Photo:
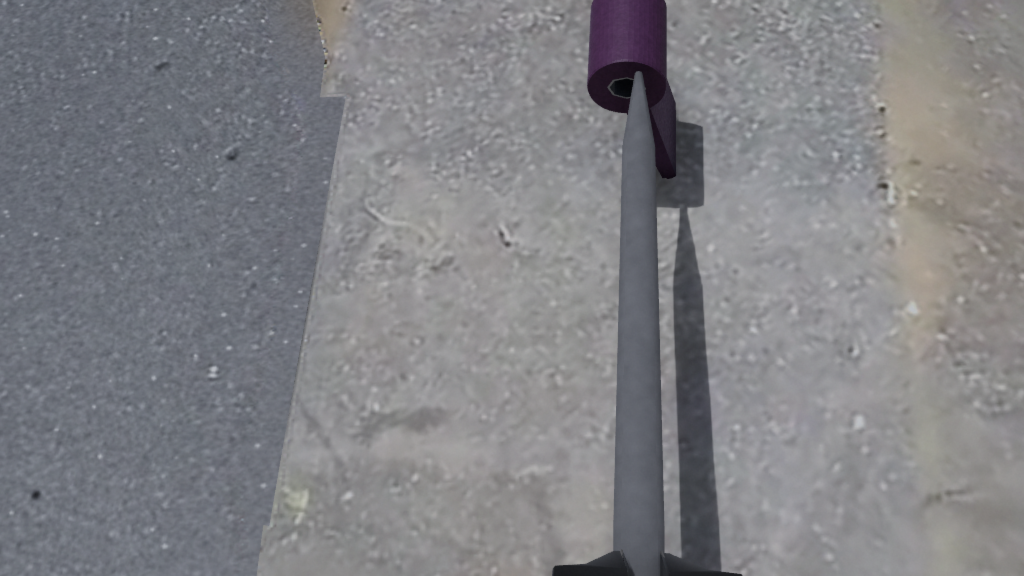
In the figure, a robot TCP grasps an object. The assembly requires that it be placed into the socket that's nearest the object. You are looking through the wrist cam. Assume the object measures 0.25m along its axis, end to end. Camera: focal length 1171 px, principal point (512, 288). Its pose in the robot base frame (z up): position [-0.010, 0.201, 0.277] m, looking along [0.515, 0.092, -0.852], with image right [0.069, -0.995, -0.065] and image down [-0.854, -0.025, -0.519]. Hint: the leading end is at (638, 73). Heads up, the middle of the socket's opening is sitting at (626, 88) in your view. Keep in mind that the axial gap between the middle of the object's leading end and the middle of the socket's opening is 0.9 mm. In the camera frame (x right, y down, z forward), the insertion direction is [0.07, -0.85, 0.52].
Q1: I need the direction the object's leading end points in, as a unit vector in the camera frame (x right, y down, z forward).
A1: [0.06, -0.82, 0.58]
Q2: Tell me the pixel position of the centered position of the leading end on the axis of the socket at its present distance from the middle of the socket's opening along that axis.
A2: (626, 90)
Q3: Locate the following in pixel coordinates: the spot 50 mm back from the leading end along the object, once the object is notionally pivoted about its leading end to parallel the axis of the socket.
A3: (635, 235)
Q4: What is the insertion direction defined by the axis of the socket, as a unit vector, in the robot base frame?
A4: [1.00, 0.00, 0.00]
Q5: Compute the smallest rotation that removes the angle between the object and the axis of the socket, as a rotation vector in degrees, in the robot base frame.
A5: [0, -4, 0]
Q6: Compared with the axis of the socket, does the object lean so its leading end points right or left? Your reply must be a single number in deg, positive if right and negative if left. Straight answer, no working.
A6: -1
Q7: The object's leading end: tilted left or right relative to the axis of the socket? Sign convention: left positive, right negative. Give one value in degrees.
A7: 1
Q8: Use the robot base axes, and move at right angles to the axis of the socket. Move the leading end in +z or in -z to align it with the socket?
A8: -z
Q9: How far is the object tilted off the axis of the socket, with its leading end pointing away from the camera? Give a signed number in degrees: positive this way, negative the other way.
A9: 4
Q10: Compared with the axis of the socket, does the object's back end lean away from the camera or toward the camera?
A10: toward
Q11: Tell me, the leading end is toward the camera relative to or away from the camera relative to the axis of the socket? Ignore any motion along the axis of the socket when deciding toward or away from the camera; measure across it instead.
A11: toward
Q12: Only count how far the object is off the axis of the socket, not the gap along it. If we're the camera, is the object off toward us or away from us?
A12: toward us
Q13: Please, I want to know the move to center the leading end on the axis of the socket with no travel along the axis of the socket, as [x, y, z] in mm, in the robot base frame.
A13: [0.0, 3.0, -6.6]
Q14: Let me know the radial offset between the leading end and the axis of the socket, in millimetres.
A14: 7 mm
